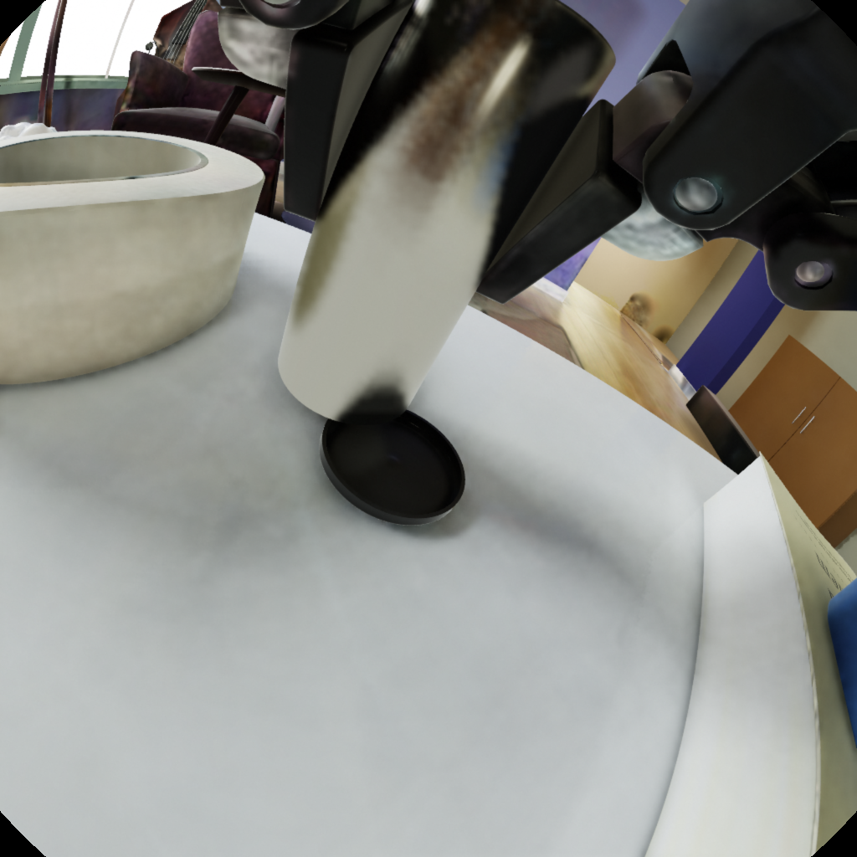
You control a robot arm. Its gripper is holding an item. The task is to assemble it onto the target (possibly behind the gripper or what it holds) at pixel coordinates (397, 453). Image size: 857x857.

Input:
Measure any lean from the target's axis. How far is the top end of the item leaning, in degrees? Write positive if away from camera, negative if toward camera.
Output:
-6.0°

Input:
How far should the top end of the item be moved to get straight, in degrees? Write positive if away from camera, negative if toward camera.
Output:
+6.0°

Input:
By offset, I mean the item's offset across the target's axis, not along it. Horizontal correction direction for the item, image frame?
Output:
right

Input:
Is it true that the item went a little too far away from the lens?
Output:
Yes

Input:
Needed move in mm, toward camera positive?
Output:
11 mm

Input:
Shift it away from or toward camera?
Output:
Toward
